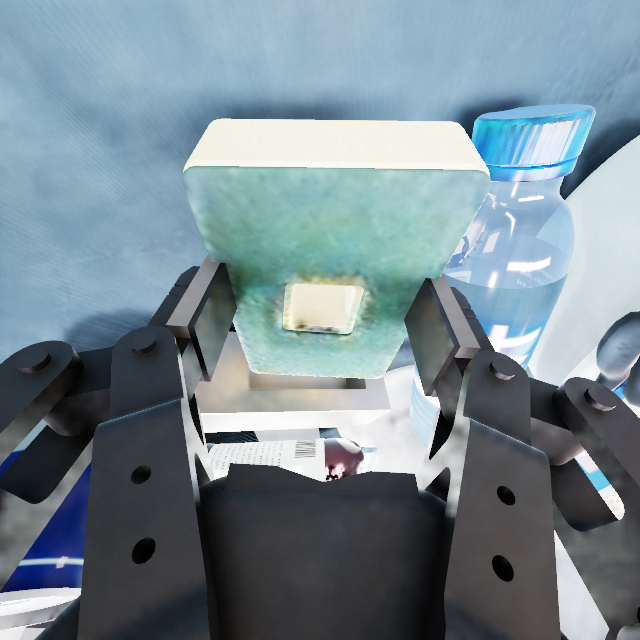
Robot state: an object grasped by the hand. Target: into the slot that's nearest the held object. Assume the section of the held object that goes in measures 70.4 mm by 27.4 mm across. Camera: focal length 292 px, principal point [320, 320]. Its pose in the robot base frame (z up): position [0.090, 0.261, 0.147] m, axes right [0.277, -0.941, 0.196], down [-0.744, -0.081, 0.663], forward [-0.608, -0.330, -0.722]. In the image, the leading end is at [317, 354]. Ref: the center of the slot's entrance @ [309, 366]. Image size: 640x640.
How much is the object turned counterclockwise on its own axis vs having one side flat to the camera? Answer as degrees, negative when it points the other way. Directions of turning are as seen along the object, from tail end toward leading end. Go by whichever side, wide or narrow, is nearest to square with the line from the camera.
2

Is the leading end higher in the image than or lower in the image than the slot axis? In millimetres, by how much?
higher, 0.5 mm

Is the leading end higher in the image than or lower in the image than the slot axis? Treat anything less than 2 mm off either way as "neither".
neither

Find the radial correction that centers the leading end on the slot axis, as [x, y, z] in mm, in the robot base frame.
[-0.1, 0.1, 0.5]

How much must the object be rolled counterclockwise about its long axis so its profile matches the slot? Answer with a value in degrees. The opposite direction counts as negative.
9

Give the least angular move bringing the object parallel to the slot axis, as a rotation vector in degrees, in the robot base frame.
[4, -4, -15]

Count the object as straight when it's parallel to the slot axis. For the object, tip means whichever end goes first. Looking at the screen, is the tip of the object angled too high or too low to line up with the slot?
Too low

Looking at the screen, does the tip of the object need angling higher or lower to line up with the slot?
Higher

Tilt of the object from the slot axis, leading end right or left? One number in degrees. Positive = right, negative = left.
16
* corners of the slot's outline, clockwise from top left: [248, 341], [358, 348], [366, 389], [247, 388]
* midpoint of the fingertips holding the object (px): [324, 285]
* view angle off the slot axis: 30°
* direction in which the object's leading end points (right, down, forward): [-0.05, 0.58, 0.81]
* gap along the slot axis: 15.0 mm
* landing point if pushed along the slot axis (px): [309, 365]
